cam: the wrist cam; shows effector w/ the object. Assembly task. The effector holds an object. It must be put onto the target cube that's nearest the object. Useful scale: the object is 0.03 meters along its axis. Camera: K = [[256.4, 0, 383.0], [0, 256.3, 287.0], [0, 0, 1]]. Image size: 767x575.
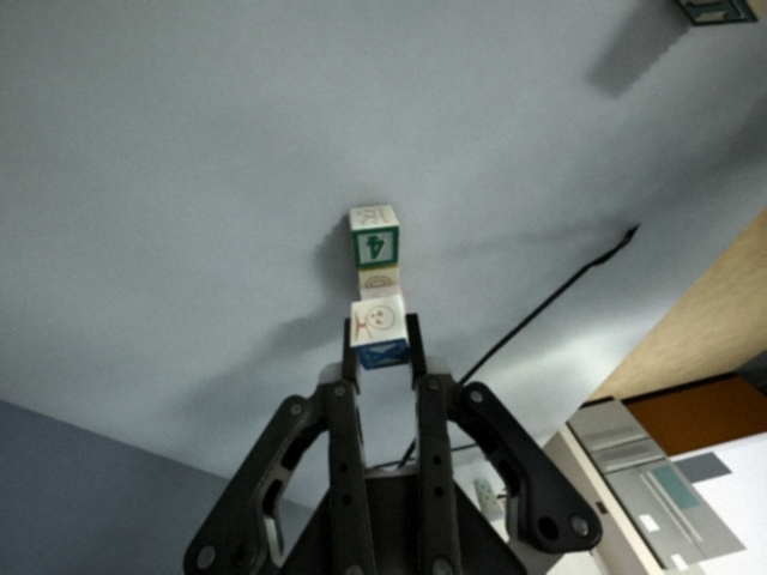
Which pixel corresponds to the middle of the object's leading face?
(380, 312)
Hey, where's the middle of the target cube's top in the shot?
(378, 278)
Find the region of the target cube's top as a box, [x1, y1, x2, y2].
[357, 266, 399, 289]
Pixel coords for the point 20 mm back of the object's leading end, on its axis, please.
(382, 339)
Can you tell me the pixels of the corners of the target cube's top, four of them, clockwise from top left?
(357, 272), (399, 266), (398, 283), (359, 289)
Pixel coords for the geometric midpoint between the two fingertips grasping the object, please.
(381, 324)
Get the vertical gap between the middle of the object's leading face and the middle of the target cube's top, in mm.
32.6 mm
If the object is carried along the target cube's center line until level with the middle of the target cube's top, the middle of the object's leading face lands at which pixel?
(373, 279)
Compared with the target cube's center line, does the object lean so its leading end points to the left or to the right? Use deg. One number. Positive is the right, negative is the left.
7
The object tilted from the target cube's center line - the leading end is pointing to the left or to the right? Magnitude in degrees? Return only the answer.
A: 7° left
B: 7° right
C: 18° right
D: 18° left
B
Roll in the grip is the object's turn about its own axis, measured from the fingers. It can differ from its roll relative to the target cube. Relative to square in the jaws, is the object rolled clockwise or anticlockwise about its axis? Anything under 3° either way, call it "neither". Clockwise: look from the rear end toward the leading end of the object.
anticlockwise
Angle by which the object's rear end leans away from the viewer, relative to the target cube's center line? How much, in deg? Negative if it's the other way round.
4
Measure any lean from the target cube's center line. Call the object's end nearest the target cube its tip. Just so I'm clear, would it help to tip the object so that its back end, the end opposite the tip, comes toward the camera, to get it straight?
Yes
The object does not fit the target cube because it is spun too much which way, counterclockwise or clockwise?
counterclockwise
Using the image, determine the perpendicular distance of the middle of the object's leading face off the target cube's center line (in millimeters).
4.1 mm
